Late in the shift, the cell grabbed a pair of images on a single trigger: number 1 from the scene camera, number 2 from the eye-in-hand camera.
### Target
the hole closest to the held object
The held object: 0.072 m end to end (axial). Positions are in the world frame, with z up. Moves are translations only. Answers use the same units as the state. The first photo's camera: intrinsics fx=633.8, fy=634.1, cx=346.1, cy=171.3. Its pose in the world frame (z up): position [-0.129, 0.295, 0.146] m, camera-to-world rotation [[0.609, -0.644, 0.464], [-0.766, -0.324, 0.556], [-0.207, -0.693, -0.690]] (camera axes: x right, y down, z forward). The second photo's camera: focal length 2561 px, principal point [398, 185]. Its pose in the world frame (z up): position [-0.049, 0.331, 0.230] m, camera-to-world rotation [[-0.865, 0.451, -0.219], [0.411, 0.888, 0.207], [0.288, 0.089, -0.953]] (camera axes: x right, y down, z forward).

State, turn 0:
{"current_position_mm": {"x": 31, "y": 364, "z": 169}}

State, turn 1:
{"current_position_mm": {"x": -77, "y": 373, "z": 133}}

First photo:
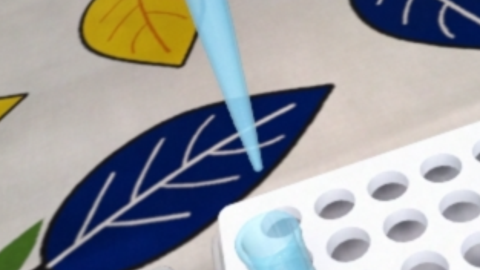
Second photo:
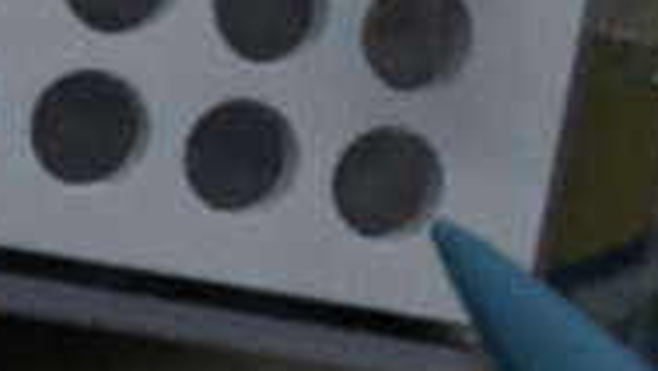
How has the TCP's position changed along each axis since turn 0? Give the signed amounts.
{"x": -108, "y": 9, "z": -36}
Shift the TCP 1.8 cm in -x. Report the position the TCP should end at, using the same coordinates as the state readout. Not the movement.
{"x": -95, "y": 373, "z": 133}
